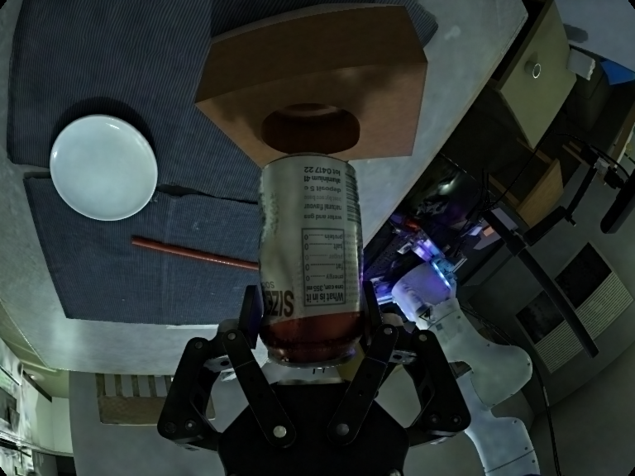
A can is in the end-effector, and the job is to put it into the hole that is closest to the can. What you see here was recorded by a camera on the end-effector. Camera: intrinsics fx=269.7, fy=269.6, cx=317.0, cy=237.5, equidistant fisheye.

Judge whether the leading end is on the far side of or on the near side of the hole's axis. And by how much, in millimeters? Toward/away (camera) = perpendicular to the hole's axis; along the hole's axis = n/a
far side, 7.3 mm
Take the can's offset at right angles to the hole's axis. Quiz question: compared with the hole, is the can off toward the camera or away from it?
Away from it
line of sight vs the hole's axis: 57.7 deg
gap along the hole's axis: 23.4 mm
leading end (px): (310, 168)
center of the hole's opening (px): (312, 134)
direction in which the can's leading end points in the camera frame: [-0.02, -0.99, 0.15]
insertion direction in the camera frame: [-0.02, -0.98, 0.18]
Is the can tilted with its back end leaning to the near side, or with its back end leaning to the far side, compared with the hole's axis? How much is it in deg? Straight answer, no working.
far side, 1.3 deg
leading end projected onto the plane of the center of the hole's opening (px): (310, 139)
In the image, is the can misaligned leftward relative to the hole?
Yes
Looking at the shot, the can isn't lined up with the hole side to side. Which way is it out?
Left
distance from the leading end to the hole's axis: 7.4 mm
